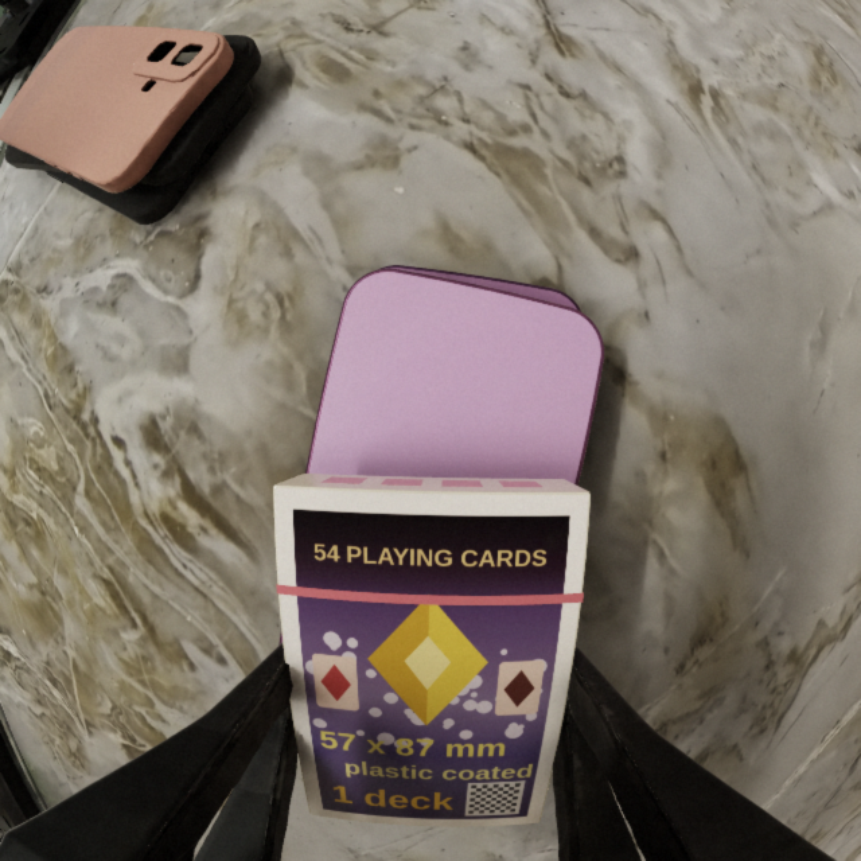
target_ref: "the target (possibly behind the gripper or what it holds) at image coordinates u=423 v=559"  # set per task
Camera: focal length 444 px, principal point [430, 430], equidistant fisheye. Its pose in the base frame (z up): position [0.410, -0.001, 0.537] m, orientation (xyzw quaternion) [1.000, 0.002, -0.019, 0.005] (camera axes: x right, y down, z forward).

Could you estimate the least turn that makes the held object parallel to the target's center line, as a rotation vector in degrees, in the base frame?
[-1, -1, 0]

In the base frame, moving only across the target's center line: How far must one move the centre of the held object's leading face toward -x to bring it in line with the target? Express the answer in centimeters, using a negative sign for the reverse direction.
0.22

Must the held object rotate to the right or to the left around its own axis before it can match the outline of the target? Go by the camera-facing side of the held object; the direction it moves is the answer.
right

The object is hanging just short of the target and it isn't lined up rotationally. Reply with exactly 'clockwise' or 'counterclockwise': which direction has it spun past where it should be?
counterclockwise

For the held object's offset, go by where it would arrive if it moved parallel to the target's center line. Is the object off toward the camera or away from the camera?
away from the camera

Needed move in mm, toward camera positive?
21.4 mm

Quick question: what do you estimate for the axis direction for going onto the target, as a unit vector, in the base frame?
[0.00, 0.00, -1.00]

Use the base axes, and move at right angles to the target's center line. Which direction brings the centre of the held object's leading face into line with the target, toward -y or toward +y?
+y

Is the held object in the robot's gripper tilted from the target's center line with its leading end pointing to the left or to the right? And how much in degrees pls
left, 1 degree

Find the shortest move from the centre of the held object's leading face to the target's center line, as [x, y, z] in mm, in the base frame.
[-2.2, 21.8, 0.0]

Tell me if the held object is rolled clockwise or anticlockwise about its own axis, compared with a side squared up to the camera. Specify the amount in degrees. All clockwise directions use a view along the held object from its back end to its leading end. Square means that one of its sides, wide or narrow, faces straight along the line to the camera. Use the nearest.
anticlockwise, 2 degrees

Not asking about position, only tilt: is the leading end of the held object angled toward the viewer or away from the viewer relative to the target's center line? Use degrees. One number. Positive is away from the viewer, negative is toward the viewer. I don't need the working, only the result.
-1
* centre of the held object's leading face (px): [429, 656]
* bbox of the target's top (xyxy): [268, 259, 613, 778]
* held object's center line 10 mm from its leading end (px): [428, 677]
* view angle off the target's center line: 17 degrees
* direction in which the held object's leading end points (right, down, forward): [0.03, -0.02, 1.00]
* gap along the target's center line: 1.33 cm
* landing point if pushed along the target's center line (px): [431, 632]
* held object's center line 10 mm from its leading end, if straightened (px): [427, 676]
